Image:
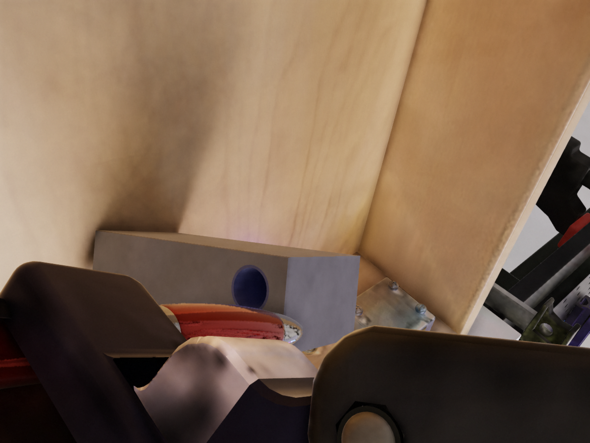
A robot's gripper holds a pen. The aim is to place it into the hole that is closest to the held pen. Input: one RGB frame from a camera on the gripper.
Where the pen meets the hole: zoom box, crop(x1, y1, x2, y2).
crop(170, 173, 440, 443)
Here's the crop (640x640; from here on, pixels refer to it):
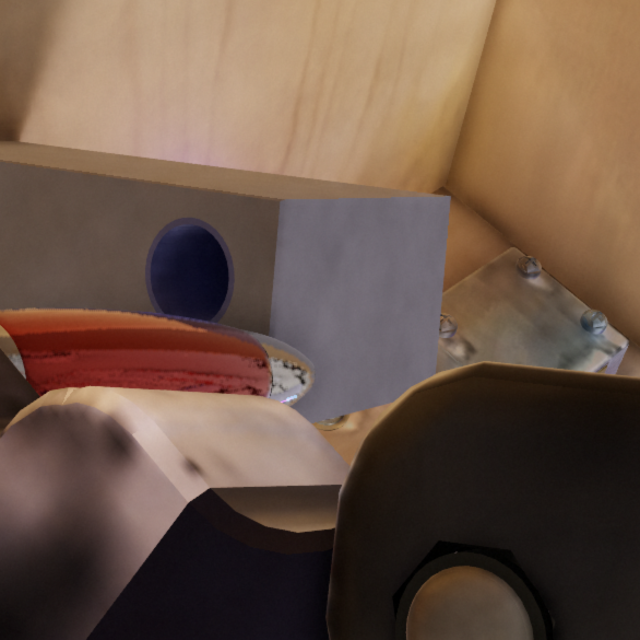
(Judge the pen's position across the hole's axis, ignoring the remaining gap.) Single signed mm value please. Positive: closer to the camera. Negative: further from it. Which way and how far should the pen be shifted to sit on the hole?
-16.1
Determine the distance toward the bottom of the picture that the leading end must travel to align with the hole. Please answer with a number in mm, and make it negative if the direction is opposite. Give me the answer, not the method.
-12.9
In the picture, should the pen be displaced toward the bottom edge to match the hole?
No
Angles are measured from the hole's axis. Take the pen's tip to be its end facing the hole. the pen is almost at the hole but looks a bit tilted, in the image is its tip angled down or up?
its tip is angled down.
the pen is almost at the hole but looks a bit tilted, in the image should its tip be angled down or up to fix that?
its tip should be angled up.
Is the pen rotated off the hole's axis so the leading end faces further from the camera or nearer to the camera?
Further
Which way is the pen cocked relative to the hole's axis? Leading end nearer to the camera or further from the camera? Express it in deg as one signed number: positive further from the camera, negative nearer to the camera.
7
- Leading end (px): (301, 374)
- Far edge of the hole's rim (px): (150, 281)
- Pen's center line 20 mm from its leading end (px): (202, 380)
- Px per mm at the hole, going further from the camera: 6.4
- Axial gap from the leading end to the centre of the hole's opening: 2.0 mm
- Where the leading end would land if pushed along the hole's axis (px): (312, 372)
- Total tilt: 8 deg
